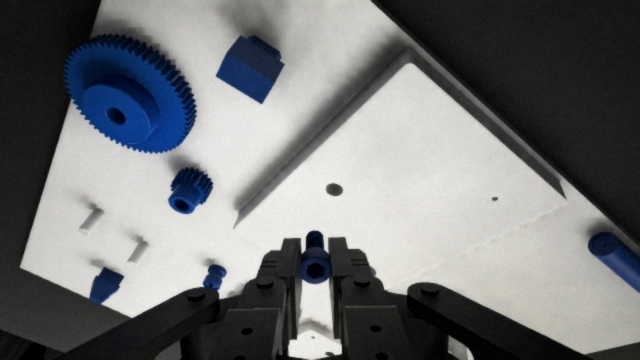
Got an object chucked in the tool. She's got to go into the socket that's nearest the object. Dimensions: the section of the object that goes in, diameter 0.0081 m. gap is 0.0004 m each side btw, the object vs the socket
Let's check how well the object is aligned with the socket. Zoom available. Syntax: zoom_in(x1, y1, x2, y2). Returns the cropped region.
zoom_in(260, 160, 420, 320)
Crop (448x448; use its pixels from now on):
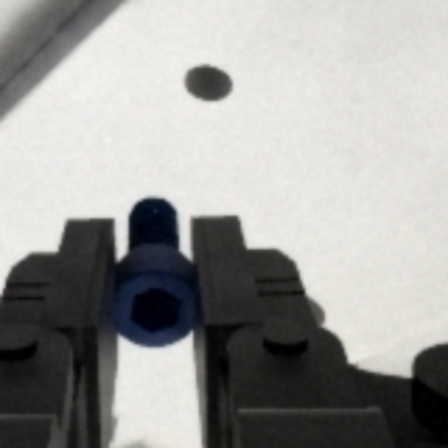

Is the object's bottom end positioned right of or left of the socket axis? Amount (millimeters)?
4.3 mm left

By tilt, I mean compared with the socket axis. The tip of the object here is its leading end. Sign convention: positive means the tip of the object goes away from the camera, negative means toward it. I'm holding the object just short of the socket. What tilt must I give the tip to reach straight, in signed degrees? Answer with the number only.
-26

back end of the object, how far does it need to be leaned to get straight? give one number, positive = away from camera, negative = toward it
+26°

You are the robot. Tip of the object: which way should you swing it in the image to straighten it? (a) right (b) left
a

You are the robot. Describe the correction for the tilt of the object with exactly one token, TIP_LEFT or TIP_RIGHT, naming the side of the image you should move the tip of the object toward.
TIP_RIGHT
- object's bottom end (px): [153, 218]
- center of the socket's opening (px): [207, 83]
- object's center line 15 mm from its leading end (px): [153, 263]
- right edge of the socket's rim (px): [231, 89]
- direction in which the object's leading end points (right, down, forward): [-0.02, -0.32, 0.95]
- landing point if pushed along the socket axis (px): [184, 80]
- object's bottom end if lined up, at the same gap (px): [179, 222]
